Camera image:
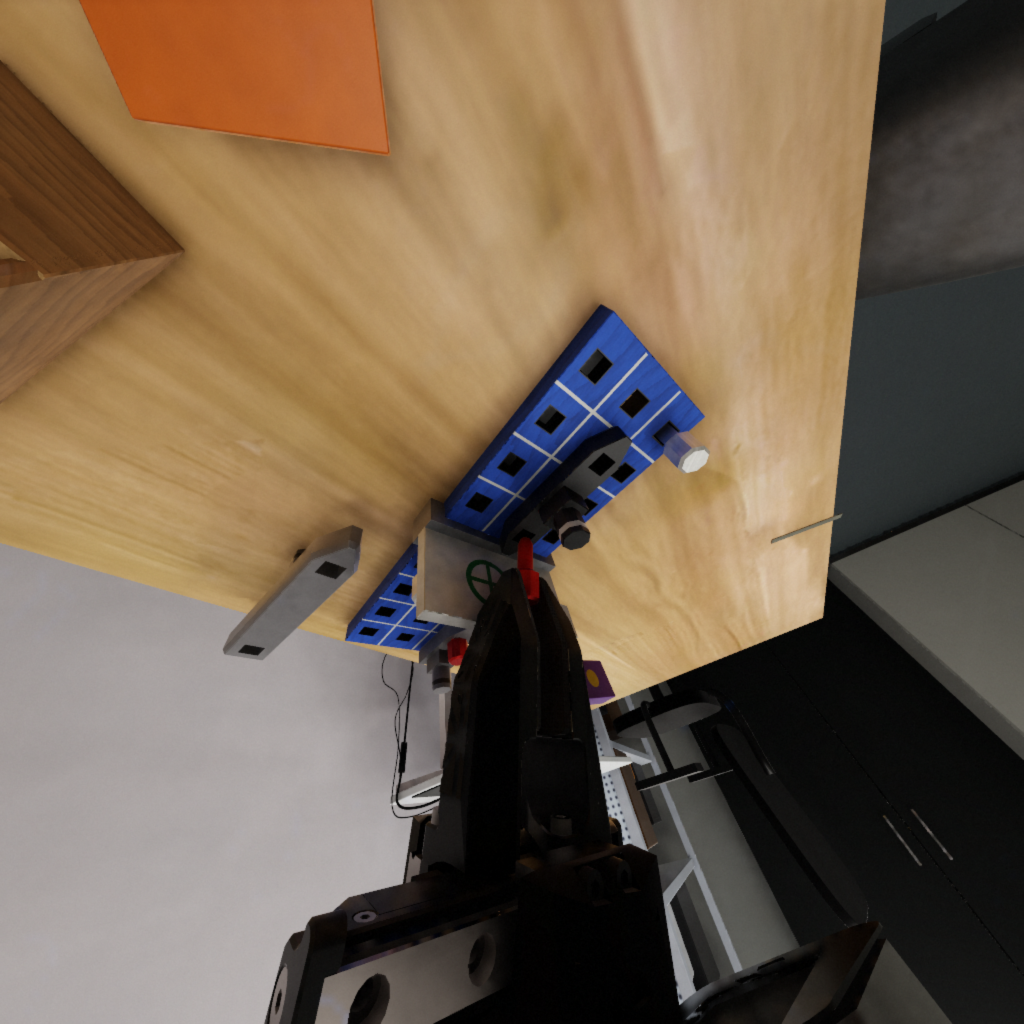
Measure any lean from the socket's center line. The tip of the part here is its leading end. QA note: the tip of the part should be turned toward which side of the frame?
Left
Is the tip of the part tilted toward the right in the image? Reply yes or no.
yes
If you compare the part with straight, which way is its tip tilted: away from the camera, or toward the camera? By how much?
Toward the camera, 12 degrees
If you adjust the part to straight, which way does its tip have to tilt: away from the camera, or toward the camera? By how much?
Away from the camera, 12 degrees
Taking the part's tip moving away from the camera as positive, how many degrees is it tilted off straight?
-12°
